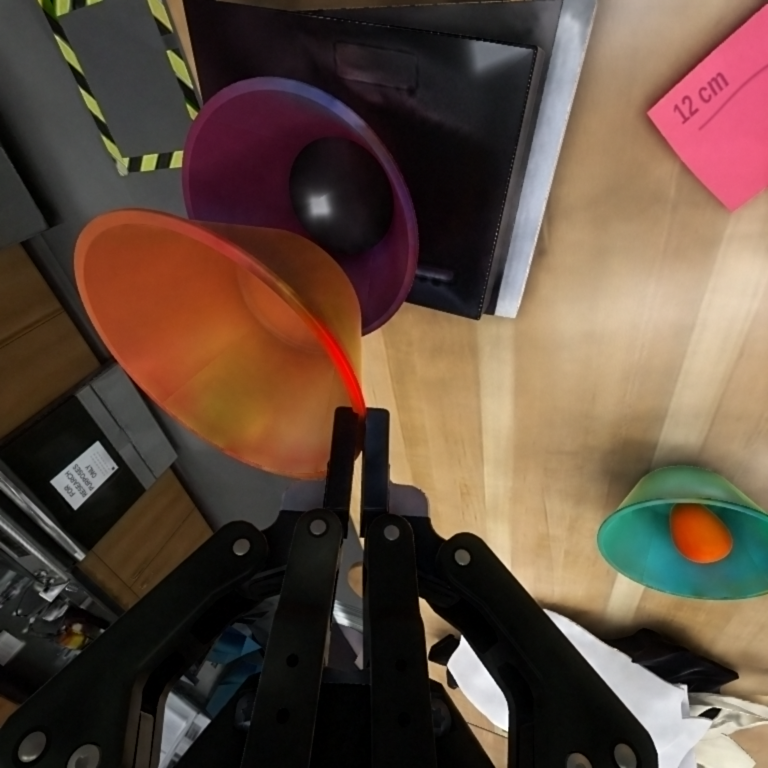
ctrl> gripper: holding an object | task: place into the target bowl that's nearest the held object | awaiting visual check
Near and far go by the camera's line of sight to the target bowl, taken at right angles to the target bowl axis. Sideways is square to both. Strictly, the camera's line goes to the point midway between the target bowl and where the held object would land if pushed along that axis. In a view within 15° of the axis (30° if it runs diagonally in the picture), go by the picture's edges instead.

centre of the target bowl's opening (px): (293, 233)
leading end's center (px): (298, 295)
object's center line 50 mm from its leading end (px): (229, 365)
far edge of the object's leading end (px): (265, 322)
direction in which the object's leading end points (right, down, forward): [0.40, -0.66, 0.64]
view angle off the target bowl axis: 38 deg
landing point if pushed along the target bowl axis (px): (321, 273)
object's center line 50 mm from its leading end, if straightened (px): (233, 361)
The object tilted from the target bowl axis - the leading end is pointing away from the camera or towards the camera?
towards
